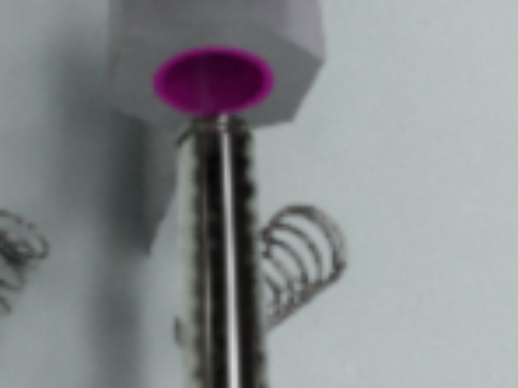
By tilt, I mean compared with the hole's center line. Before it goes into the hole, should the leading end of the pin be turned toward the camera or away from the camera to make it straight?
toward

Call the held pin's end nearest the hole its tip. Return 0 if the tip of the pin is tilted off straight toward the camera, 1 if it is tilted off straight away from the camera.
1

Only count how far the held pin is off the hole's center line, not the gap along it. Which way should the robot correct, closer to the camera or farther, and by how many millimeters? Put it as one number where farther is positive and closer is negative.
-3.8 mm

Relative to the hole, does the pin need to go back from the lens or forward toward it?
Forward toward the lens, 3.8 mm.
